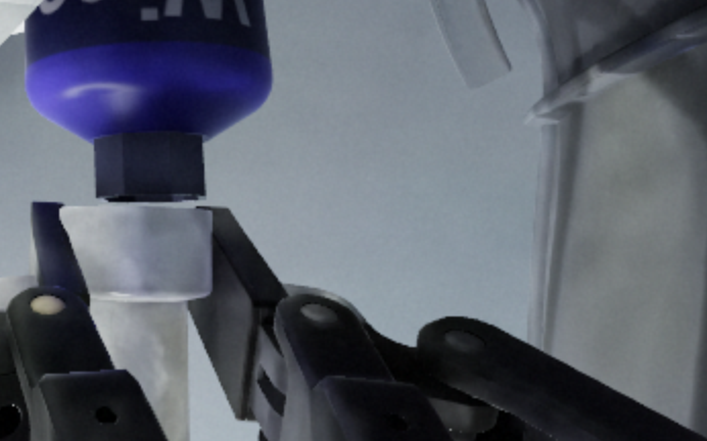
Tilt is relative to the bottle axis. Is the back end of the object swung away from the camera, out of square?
Yes
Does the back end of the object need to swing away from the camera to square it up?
No
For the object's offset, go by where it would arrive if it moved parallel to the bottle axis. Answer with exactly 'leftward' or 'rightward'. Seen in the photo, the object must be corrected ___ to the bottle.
rightward
